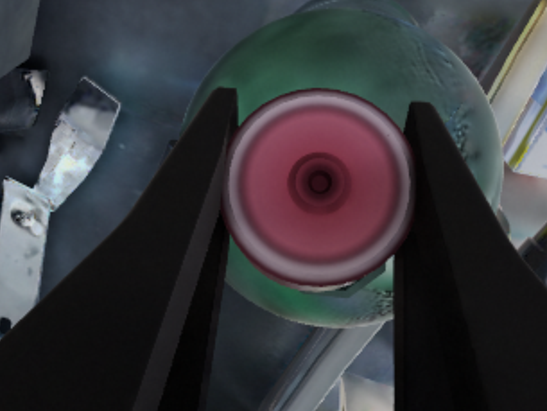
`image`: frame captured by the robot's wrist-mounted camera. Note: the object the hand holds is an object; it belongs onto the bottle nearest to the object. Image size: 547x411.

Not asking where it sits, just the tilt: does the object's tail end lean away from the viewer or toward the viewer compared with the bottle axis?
toward
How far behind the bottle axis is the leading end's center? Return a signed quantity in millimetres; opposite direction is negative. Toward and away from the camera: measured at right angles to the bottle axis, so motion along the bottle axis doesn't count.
-10
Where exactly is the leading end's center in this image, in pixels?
[315, 205]
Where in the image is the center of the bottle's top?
[330, 244]
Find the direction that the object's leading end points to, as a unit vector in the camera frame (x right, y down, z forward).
[-0.01, 0.32, 0.95]
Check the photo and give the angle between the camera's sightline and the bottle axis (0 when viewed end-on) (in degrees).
20°
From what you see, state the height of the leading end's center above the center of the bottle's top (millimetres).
11 mm
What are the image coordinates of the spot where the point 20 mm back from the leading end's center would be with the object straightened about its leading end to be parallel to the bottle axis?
[305, 252]
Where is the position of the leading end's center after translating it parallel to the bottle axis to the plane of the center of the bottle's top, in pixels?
[319, 186]
